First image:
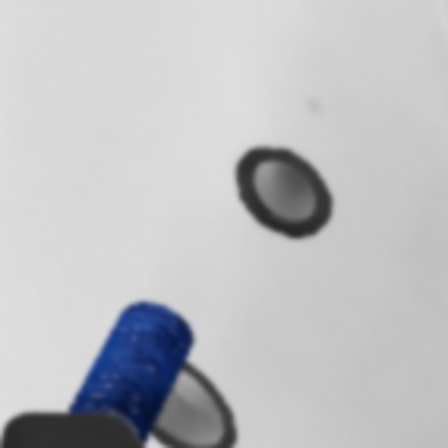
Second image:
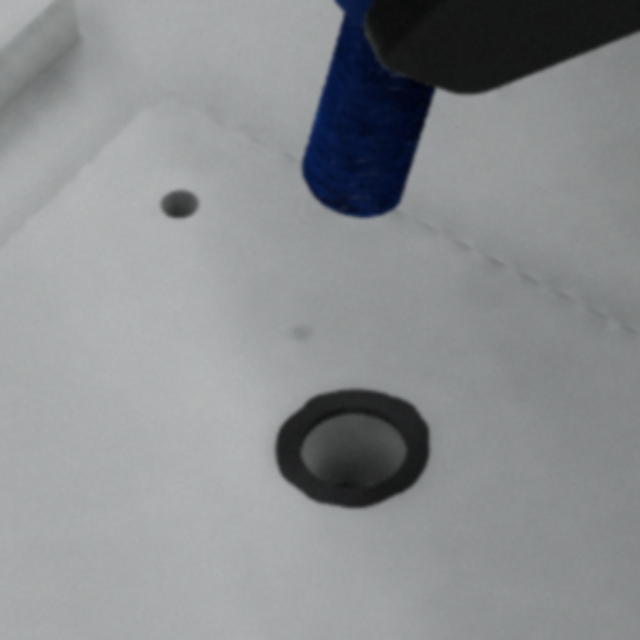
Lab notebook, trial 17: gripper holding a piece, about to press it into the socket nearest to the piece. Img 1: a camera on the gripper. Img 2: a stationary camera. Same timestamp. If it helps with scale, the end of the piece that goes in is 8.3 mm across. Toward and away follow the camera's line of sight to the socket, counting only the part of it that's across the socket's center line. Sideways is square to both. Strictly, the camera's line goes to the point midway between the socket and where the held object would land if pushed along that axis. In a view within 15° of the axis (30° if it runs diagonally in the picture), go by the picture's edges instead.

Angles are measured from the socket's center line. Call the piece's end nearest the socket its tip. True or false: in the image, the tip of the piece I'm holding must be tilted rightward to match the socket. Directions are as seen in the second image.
True

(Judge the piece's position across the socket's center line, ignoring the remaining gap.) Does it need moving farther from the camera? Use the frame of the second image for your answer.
No.

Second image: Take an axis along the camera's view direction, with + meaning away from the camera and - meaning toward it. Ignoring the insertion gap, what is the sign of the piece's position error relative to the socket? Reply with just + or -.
+

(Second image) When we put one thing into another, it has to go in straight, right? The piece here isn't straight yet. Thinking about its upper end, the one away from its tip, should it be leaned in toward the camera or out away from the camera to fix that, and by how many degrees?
In toward the camera, 2 degrees.
